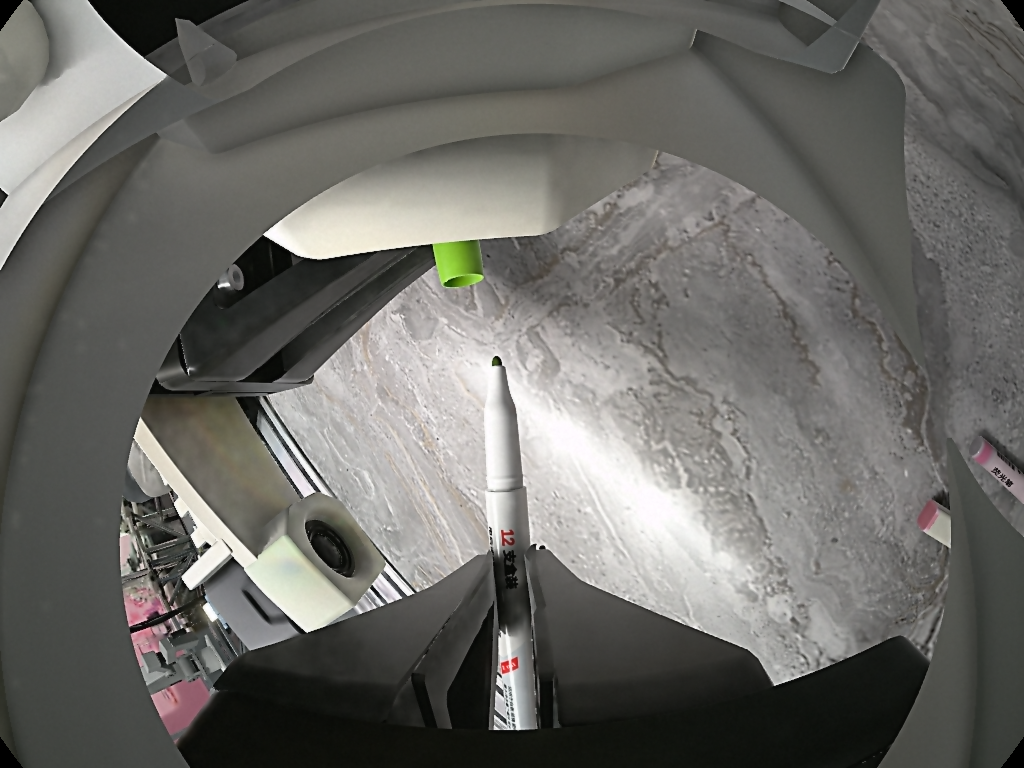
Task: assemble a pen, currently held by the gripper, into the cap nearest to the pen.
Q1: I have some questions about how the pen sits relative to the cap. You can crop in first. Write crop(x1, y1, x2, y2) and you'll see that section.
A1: crop(310, 260, 570, 520)
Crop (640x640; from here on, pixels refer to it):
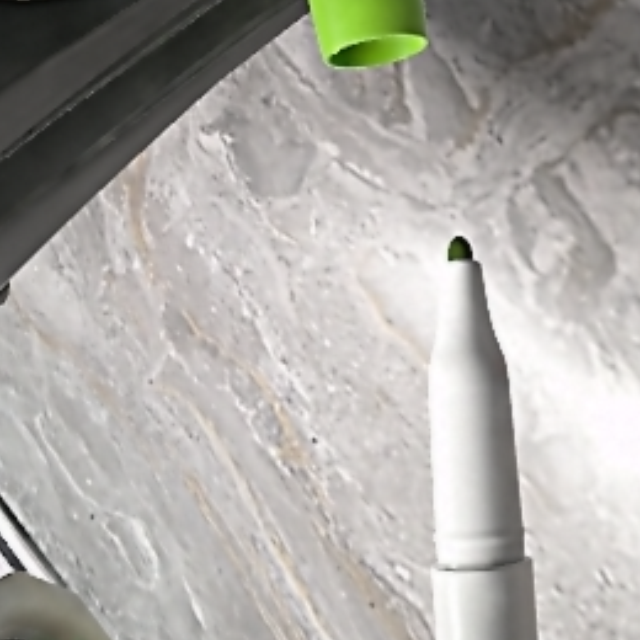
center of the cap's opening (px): (376, 52)
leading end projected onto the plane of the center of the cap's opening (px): (420, 43)
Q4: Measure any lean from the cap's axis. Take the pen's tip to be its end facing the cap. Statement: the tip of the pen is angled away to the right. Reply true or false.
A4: true
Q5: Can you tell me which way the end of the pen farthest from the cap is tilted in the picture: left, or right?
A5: Left
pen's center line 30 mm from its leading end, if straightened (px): (518, 529)
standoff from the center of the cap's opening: 20.2 mm
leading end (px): (458, 235)
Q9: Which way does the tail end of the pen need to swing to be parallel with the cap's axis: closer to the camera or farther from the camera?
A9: farther
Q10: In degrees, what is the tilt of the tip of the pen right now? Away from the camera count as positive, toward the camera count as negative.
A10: +4.1°
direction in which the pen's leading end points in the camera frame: [-0.07, -0.99, 0.10]
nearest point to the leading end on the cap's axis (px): (413, 245)
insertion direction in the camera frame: [-0.20, -0.98, 0.02]
